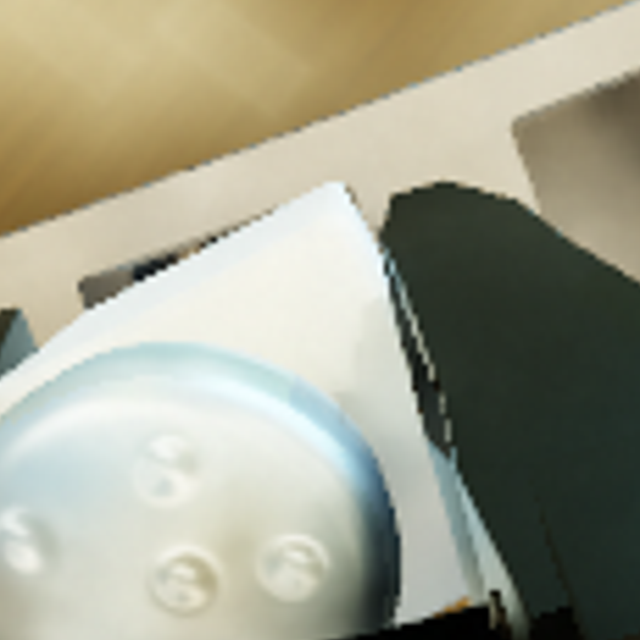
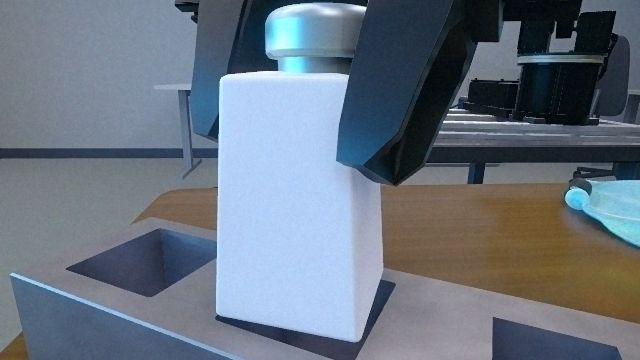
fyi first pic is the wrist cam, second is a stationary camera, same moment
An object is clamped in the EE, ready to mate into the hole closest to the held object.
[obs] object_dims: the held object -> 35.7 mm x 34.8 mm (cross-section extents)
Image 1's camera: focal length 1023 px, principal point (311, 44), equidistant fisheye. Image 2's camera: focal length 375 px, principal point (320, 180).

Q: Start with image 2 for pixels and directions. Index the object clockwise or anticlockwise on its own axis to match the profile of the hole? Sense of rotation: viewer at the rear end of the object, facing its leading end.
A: Clockwise

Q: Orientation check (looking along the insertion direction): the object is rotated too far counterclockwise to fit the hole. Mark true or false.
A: True

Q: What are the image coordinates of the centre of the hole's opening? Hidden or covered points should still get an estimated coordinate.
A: (312, 299)

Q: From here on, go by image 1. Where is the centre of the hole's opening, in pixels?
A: (259, 370)

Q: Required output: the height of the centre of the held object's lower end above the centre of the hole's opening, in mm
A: 1 mm

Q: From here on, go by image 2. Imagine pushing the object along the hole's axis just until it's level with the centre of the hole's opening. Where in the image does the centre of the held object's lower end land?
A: (308, 295)

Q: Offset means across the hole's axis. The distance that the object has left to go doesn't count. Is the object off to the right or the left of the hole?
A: It's off to the left.

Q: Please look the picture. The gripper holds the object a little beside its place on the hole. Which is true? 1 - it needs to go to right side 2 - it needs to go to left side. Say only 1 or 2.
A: 1

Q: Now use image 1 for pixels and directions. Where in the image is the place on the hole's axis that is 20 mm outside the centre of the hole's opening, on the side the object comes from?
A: (246, 398)

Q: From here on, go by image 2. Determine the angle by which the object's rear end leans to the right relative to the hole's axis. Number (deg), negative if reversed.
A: 0.0

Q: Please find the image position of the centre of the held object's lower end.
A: (308, 291)

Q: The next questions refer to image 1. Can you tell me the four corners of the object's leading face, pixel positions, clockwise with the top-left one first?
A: (75, 317), (337, 177), (478, 426), (217, 562)

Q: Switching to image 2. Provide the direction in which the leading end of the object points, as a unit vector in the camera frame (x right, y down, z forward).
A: [-0.01, 0.97, 0.25]

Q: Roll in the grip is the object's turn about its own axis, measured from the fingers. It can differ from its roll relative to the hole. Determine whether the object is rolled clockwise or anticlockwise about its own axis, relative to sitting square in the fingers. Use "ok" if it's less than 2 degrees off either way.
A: Anticlockwise

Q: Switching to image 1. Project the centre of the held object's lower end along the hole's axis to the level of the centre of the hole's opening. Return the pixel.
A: (276, 375)

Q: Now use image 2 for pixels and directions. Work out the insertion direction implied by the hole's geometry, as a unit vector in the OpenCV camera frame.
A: [-0.01, 0.96, 0.27]

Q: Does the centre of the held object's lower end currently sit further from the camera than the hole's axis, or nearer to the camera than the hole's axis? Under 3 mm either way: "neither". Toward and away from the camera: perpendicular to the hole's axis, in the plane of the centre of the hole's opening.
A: neither

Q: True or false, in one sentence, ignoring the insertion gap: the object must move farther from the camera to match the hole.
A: False, it must not move farther from the camera.

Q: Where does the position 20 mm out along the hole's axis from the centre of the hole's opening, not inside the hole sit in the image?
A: (313, 228)

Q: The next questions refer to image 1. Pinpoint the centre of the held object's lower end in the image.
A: (276, 376)

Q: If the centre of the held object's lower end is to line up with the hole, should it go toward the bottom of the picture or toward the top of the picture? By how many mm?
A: Up, 1 mm
